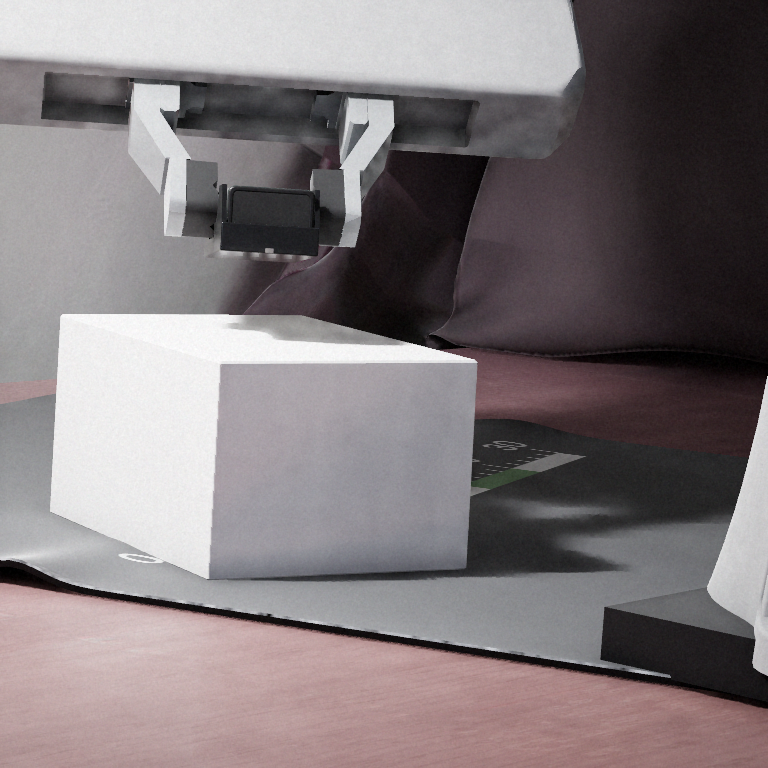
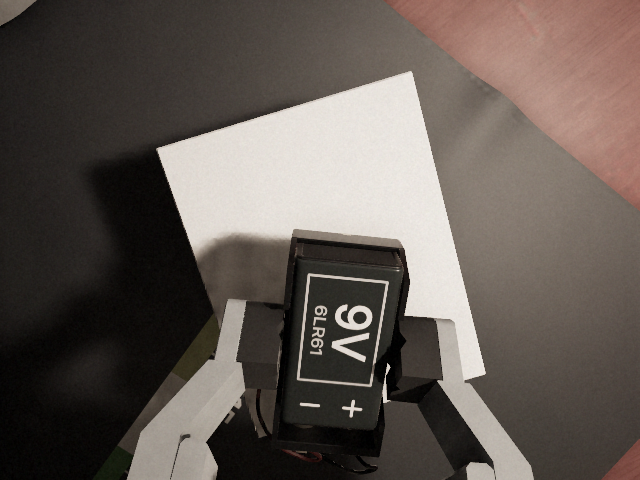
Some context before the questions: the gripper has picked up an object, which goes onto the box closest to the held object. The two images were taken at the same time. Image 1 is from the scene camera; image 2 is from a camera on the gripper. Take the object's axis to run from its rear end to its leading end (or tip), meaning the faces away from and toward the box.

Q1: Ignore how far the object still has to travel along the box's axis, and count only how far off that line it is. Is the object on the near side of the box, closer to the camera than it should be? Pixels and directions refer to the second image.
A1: No
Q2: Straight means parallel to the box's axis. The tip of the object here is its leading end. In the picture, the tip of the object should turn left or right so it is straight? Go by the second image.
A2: left
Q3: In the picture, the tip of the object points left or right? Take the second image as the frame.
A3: right
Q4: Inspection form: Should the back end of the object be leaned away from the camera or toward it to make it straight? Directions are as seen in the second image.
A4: The back end should be leaned 7° toward the camera.
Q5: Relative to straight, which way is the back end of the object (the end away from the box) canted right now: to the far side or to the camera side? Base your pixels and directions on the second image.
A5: Far side
